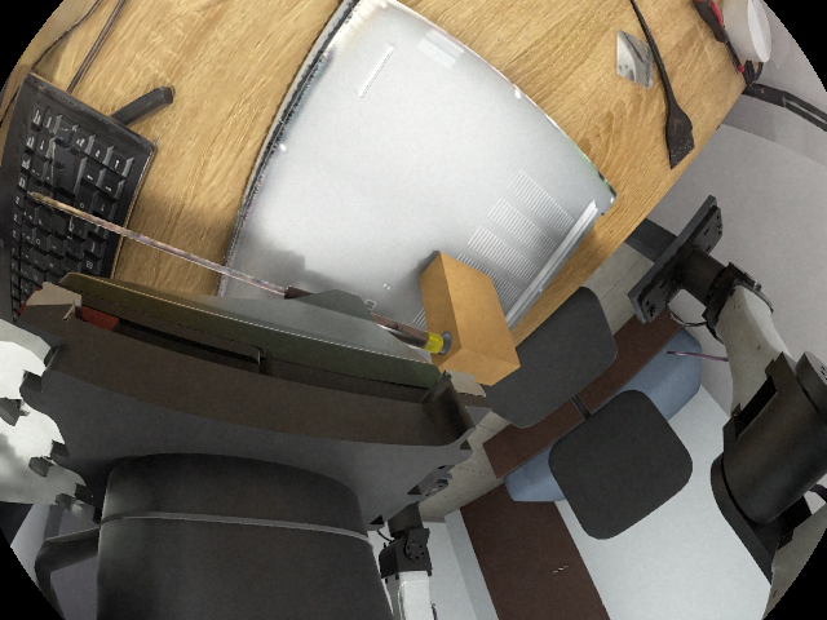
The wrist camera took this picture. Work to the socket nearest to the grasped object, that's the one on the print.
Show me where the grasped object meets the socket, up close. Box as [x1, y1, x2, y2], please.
[360, 270, 490, 400]
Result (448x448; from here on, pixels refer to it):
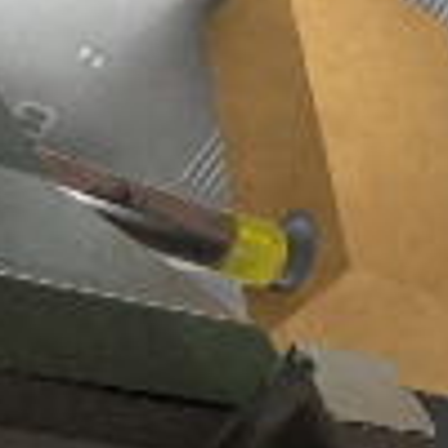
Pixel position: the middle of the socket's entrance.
(290, 252)
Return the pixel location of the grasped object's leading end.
(272, 258)
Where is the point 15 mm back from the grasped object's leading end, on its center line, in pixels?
(194, 232)
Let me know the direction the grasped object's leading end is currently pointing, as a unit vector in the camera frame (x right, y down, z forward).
[0.82, 0.31, 0.47]
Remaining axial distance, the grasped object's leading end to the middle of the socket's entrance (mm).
5.2 mm
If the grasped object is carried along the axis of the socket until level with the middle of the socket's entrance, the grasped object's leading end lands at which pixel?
(297, 265)
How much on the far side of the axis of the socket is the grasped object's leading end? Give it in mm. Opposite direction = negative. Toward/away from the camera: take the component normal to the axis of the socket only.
-3.2
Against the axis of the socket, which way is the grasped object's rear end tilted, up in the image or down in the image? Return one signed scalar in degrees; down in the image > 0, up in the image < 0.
-0.8
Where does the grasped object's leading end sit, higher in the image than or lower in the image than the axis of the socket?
Lower
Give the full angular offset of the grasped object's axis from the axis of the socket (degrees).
1.3
